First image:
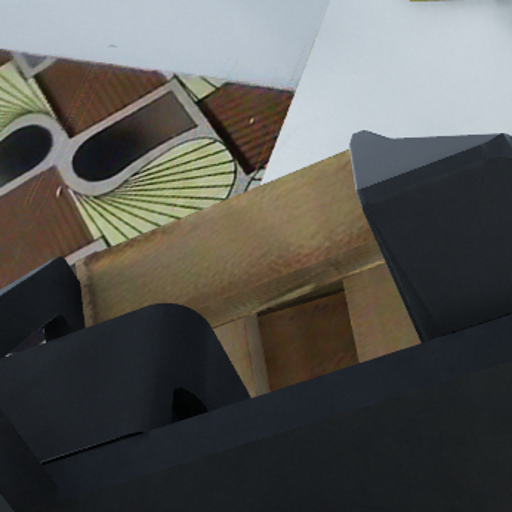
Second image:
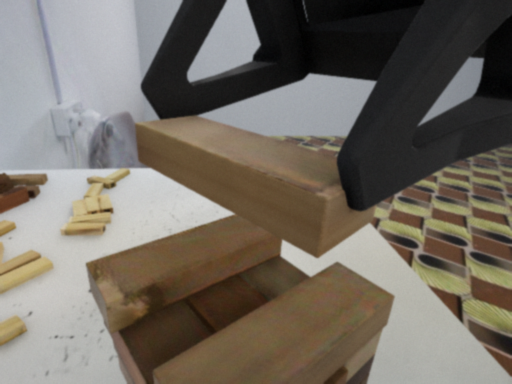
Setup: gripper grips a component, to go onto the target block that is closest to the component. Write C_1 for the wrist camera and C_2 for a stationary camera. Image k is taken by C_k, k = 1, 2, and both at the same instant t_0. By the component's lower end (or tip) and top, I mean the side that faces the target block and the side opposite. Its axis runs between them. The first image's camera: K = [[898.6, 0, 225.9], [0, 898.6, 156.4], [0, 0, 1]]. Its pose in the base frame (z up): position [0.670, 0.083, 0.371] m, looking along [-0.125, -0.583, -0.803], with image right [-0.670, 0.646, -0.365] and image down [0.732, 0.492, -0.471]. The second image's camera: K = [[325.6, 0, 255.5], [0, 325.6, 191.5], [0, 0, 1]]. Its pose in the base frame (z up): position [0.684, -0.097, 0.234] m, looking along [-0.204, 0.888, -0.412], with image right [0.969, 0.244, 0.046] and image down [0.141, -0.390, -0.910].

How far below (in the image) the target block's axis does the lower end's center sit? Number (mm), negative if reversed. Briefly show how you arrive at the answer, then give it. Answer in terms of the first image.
Lower end at (244, 268), target block at (312, 341)
Gap along the axis ≈ 46.2 mm
Pushed straight on, it lands at (305, 333)
Its miss has a component of 8.2 px toward the top of the picture
Scale that way ≈ 3.68 px/mm
Offset = 8.2 / 3.68 = 2.2 mm
Answer: -2.2
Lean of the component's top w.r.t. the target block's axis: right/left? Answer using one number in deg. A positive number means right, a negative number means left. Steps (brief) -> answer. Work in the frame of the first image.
Lower end at (244, 268)
10 mm back along its center line: (227, 251)
If it were straight, that would be at (227, 251)
The difference has a component of 0.1 px left
At about 4.42 px/mm, that's 0.1 / 4.42 = 0.0 mm
Its top leans asin(0.0 / 10) = 0° that way
Answer: 0
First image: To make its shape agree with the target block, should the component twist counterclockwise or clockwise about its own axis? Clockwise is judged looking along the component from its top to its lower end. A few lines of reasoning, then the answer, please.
Across its lower end, its midline runs from (107, 322) to (390, 211)
Matched to the target block, that would run from (106, 310) to (394, 223)
So it's rolled about 5° counterclockwise
Answer: clockwise
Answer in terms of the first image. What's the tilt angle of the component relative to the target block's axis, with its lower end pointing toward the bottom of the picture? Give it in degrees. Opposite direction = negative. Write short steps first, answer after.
Lower end at (244, 268)
10 mm back along its center line: (227, 251)
If it were straight, that would be at (227, 251)
The difference has a component of 0.1 px toward the bottom of the picture
At about 4.29 px/mm, that's 0.1 / 4.29 = 0.0 mm
Its top leans asin(0.0 / 10) = 0° that way
Answer: 0
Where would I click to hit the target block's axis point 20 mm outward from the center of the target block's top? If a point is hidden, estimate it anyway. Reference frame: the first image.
(288, 316)
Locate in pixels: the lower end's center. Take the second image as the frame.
(236, 186)
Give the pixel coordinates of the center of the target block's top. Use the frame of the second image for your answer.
(237, 308)
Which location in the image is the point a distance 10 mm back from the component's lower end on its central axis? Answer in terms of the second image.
(237, 151)
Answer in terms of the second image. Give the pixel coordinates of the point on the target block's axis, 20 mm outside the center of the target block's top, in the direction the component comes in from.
(238, 259)
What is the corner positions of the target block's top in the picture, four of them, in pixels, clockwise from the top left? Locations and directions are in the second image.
(187, 299), (239, 274), (289, 316), (234, 353)
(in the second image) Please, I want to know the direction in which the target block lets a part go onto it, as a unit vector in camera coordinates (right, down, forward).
[-0.05, 0.91, 0.41]
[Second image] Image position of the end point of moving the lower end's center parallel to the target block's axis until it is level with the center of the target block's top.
(233, 313)
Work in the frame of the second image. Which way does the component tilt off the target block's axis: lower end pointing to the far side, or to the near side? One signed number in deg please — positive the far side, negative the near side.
0
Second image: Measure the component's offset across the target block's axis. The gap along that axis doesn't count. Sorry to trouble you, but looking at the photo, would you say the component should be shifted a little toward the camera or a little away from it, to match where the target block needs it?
away
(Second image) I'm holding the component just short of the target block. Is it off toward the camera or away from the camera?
It's off toward the camera.
